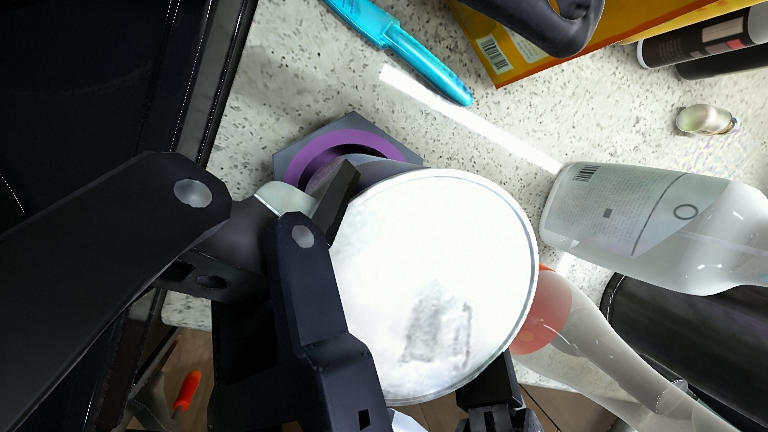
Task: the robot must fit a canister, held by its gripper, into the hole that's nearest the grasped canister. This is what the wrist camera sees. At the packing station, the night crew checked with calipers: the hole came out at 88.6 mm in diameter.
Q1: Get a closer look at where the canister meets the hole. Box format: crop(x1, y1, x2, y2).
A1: crop(290, 70, 530, 310)
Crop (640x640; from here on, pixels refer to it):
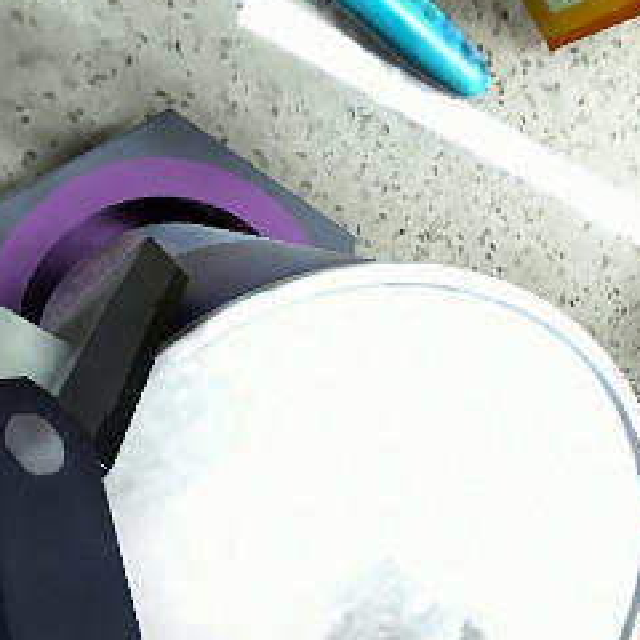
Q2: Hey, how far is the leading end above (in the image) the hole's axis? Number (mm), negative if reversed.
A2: -4.9
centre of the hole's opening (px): (167, 346)
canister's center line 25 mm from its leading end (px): (194, 386)
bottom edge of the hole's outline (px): (171, 482)
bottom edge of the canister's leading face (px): (182, 495)
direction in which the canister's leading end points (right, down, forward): [-0.26, -0.25, 0.93]
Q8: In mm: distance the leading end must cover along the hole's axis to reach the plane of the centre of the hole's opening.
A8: Hard to tell from nearly end-on: about 0 to 16 mm. A side view would help.
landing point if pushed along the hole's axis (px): (175, 362)
